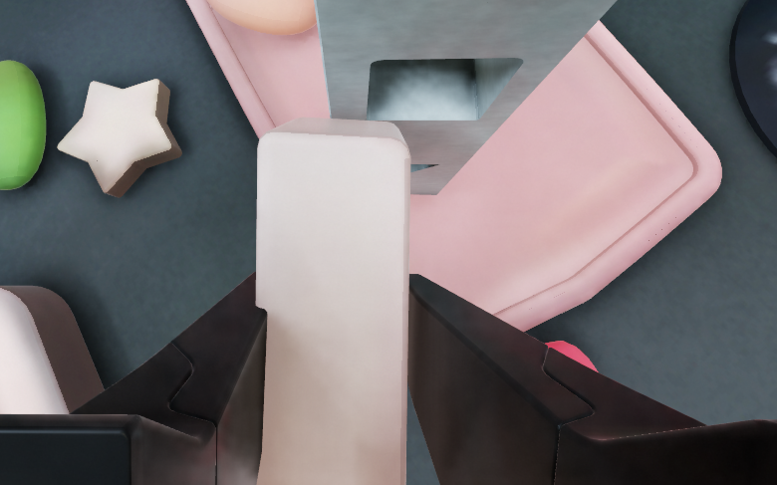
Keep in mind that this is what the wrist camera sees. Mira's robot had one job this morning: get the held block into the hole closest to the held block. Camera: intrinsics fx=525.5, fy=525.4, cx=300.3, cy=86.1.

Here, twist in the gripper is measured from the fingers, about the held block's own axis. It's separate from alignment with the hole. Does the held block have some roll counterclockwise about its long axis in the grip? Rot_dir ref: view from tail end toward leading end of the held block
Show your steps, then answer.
Across its leading end, its midline runs from (277, 121) to (402, 125)
Square in the fingers, that would run from (276, 122) to (400, 124)
So it's rolled about 10° counterclockwise
So: Yes

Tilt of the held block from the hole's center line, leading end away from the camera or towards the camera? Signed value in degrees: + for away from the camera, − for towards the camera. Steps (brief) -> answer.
If it were straight, the held block would be seen about 73° from end-on
It's seen about 95° from end-on
Its tail end leans 95 - 73 = 22° away from the camera, so its leading end points towards the camera
So: -22

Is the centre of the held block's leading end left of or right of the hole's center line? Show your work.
Leading end at (338, 123), hole at (432, 94)
Gap along the axis ≈ 7.8 mm
Pushed straight in, it lands at (339, 83)
Its miss has a component of 93.2 px left
Scale that way ≈ 5.36 px/mm
Offset = 93.2 / 5.36 = 17.4 mm
So: Left

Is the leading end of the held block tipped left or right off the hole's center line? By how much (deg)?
3 degrees right

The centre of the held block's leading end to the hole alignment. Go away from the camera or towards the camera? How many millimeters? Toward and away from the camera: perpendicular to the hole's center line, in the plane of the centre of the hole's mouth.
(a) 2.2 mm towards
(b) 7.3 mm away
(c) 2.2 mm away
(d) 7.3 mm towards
b

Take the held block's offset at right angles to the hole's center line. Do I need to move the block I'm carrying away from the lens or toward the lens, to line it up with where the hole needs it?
I need to move it away from the lens.

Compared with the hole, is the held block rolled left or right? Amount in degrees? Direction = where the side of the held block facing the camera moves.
2 degrees left

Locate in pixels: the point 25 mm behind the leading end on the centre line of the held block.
(335, 261)

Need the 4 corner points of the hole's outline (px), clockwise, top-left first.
(370, 58), (527, 57), (478, 121), (365, 120)

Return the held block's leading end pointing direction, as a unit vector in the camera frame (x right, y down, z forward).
[0.02, -1.00, -0.02]

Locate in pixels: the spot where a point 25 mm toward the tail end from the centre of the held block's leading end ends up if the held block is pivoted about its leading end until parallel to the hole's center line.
(337, 270)
